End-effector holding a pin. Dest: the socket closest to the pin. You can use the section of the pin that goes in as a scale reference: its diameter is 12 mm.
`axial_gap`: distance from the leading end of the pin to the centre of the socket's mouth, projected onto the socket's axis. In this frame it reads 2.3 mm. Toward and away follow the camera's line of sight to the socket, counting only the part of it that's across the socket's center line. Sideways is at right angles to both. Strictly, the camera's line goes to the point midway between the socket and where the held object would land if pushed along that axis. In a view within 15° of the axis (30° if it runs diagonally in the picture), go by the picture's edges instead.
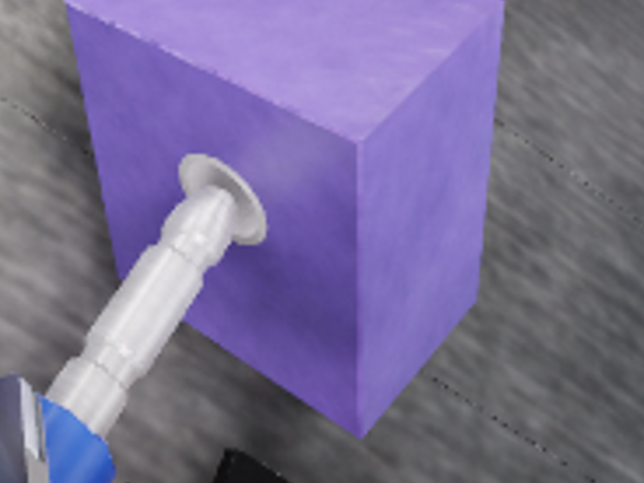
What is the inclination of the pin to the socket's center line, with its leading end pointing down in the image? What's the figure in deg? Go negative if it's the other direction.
-11

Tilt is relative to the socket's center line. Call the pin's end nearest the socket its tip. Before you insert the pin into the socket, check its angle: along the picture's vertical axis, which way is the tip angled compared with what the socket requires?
Up

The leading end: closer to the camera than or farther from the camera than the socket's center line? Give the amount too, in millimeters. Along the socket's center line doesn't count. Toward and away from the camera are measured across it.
closer, 4.2 mm

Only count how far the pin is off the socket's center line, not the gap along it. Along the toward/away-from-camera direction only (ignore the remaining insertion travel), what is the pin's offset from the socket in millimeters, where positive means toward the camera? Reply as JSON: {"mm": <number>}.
{"mm": 4.2}

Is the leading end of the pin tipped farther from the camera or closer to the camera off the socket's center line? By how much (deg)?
farther, 1°
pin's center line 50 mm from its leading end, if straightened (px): x=34, y=371
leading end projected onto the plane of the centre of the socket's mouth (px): x=228, y=191
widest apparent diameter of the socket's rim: 92 px
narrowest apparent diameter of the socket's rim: 45 px
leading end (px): x=220, y=198
